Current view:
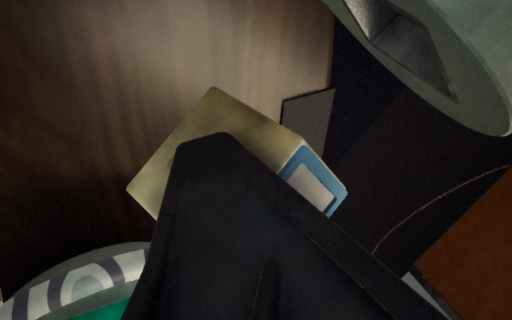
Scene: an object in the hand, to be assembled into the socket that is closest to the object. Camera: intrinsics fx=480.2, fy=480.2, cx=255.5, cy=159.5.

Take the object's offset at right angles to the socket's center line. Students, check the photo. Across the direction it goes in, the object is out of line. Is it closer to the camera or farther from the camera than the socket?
Closer
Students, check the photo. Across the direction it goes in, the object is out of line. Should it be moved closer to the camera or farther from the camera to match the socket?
Farther
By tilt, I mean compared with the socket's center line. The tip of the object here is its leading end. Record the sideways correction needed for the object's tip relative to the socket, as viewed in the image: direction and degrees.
Right, 8°
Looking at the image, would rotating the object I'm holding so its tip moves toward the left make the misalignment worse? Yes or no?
Yes
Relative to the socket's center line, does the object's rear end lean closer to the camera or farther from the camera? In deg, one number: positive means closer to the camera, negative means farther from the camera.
11
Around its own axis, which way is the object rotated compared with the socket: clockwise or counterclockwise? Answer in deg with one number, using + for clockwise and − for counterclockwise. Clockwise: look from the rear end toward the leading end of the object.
4
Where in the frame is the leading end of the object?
[283, 138]
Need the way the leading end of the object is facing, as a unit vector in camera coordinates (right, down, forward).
[0.60, -0.80, 0.05]
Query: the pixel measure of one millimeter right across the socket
4.4
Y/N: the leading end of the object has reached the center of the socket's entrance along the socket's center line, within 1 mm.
No
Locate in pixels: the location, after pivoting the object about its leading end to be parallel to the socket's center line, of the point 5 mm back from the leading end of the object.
[267, 154]
